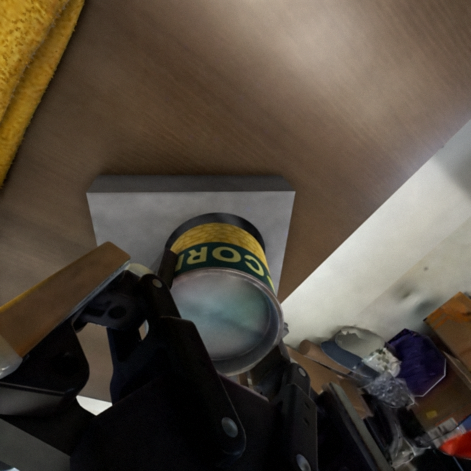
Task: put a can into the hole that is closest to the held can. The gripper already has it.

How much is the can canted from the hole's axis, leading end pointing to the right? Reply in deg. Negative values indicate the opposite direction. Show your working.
Leading end at (216, 268)
50 mm back along its center line: (215, 320)
If it were straight, that would be at (227, 328)
The difference has a component of 10.5 px to the left
At about 2.01 px/mm, that's 10.5 / 2.01 = 5.2 mm
Its back end leans asin(5.2 / 50) = 6° that way, so its leading end points to the right
Answer: +6
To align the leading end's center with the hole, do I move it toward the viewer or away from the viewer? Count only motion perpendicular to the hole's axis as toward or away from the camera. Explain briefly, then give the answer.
Leading end at (216, 268), hole at (215, 258)
Gap along the axis ≈ 7.1 mm
Pushed straight in, it lands at (215, 261)
Its miss has a component of 3.5 px away from the viewer
Scale that way ≈ 1.21 px/mm
Offset = 3.5 / 1.21 = 2.9 mm
Answer: toward
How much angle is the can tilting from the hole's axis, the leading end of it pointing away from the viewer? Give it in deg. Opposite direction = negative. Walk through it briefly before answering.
If it were straight, the can would be seen about 38° from end-on
It's seen about 31° from end-on
Its back end leans 38 - 31 = 7° toward the viewer, so its leading end points away from the viewer
Answer: +7
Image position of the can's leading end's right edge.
(265, 261)
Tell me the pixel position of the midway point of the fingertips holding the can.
(212, 292)
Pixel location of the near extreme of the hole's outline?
(207, 213)
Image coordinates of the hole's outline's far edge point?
(222, 295)
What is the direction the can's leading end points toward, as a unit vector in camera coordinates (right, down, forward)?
[-0.04, -0.41, 0.91]
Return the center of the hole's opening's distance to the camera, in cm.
19.8 cm
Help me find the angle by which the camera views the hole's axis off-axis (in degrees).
36
